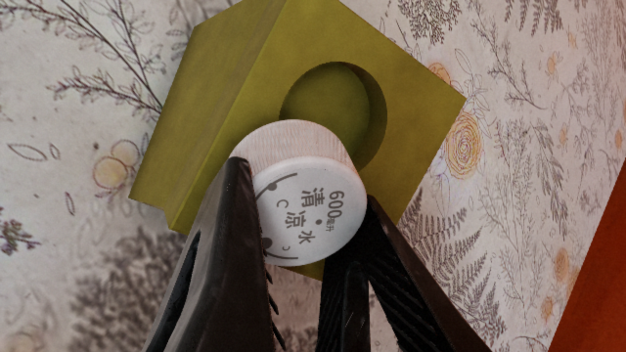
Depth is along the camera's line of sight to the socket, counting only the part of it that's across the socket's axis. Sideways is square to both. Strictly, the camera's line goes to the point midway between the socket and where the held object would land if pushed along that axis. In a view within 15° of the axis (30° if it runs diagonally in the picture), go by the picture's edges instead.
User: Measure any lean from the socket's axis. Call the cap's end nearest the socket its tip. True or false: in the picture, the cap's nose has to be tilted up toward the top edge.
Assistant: False
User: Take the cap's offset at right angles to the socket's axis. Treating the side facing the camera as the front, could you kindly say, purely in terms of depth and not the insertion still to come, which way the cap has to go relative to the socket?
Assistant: Toward the back
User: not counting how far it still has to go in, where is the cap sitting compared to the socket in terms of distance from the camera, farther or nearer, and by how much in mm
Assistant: nearer, 7.2 mm
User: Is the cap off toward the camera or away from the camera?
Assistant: toward the camera
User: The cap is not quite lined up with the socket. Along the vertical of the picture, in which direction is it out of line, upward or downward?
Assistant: Downward
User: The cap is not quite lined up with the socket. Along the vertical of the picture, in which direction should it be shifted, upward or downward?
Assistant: Upward
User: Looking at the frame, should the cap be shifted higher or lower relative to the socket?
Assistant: Higher
